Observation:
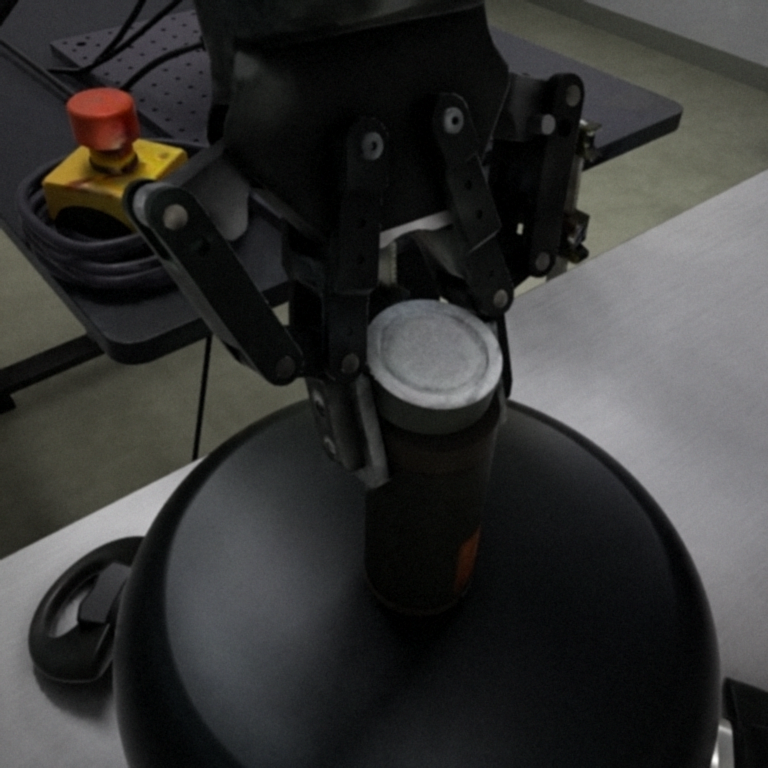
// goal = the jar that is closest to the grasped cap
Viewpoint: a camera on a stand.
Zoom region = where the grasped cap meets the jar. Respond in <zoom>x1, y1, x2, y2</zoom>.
<zoom>280, 220, 540, 480</zoom>
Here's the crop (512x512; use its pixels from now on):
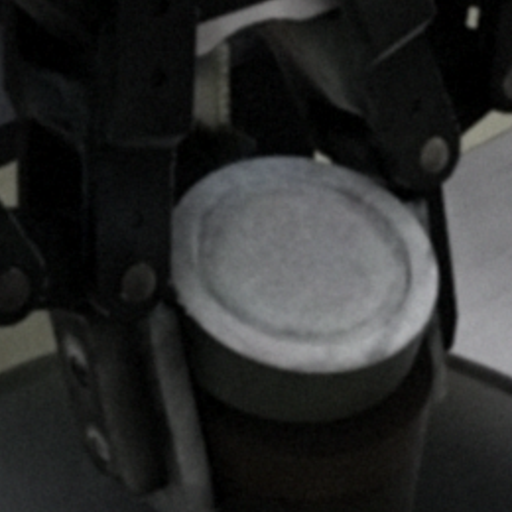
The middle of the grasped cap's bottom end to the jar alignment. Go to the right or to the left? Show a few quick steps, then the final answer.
Leading end at [287, 311], jar at [302, 358]
Gap along the axis ≈ 6.5 mm
Pushed straight on, it lands at [284, 343]
Its miss has a component of 19.0 px to the left
Scale that way ≈ 6.51 px/mm
Offset = 19.0 / 6.51 = 2.9 mm
So: right
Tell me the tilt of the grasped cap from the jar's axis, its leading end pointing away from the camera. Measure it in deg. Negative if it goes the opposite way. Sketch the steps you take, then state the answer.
Leading end at [287, 311]
10 mm back along its center line: [299, 269]
If it were straight, that would be at [291, 261]
The difference has a component of 6.6 px nearer to the camera
At about 4.39 px/mm, that's 6.6 / 4.39 = 1.5 mm
Its tail end leans asin(1.5 / 10) = 9° that way, so its leading end points further from the camera
So: 9
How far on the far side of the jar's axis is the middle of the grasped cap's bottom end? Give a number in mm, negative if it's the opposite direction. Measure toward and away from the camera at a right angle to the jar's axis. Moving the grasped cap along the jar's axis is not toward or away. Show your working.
Leading end at [287, 311], jar at [302, 358]
Gap along the axis ≈ 6.5 mm
Pushed straight on, it lands at [284, 343]
Its miss has a component of 13.3 px further from the camera
Scale that way ≈ 4.45 px/mm
Offset = 13.3 / 4.45 = 3.0 mm
So: 3.0
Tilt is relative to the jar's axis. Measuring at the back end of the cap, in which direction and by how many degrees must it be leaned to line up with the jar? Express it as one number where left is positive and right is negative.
+7°
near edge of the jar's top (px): [294, 455]
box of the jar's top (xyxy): [171, 272, 434, 455]
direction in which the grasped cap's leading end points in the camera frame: [-0.13, 0.61, 0.78]
